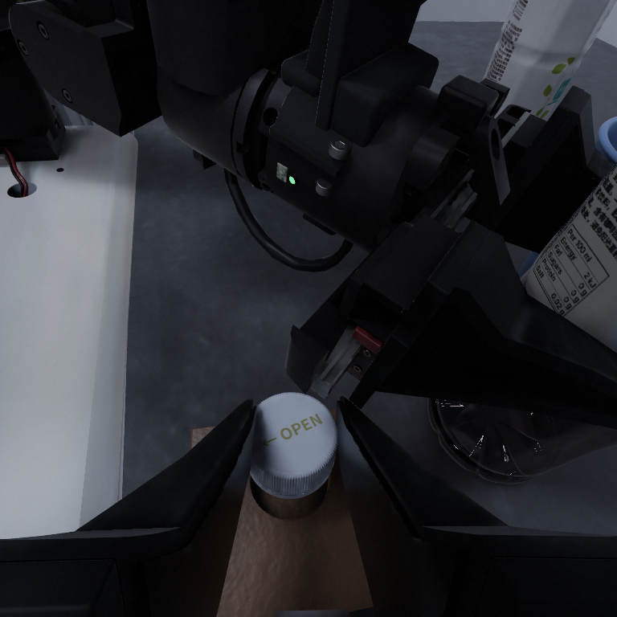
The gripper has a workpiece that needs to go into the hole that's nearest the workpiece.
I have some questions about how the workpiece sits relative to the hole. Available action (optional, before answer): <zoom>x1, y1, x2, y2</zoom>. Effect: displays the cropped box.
<zoom>180, 380, 380, 580</zoom>
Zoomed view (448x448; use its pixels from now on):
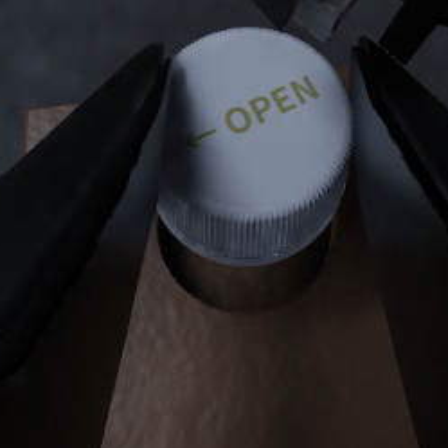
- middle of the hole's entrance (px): (246, 207)
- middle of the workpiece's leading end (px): (247, 163)
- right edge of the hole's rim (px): (337, 209)
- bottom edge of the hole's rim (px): (243, 313)
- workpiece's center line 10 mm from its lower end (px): (249, 130)
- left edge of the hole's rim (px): (154, 206)
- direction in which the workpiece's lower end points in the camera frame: [-0.06, 0.75, 0.66]
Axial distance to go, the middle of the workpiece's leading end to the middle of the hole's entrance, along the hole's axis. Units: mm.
Hard to tell from nearly end-on: about 11 to 28 mm. A look from the side would help.
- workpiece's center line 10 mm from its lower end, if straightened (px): (249, 144)
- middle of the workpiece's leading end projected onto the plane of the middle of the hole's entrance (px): (244, 201)
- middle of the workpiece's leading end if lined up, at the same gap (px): (250, 170)
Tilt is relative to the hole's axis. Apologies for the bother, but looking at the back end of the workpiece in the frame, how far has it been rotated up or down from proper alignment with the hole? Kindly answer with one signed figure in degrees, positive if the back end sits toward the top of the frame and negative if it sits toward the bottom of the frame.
+12°
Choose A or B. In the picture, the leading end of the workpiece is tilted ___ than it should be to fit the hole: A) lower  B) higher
A
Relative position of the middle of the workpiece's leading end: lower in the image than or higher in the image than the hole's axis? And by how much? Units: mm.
1.0 mm higher
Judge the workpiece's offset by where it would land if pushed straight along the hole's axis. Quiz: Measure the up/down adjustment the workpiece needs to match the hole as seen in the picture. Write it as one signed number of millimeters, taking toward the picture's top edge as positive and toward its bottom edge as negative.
-1.0 mm
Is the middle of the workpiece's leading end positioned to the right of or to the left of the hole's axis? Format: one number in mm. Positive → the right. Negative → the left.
-0.5
